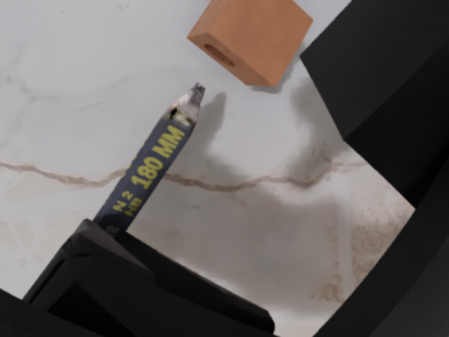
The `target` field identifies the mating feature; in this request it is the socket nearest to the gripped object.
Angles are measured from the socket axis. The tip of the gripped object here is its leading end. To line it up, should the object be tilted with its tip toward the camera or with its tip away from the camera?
Tilt it 2° with its tip away from the camera.

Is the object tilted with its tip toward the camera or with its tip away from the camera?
It's tilted 2° with its tip toward the camera.

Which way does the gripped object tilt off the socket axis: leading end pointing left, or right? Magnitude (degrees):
1° left

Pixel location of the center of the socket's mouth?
[219, 55]

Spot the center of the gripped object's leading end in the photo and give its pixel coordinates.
[201, 85]

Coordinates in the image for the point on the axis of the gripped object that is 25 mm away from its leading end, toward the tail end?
[165, 140]

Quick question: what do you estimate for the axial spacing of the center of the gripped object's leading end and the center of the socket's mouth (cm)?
1.40

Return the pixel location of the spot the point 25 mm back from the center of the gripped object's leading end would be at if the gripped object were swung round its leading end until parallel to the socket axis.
[165, 140]

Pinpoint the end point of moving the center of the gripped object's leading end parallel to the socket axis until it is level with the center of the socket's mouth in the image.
[220, 55]
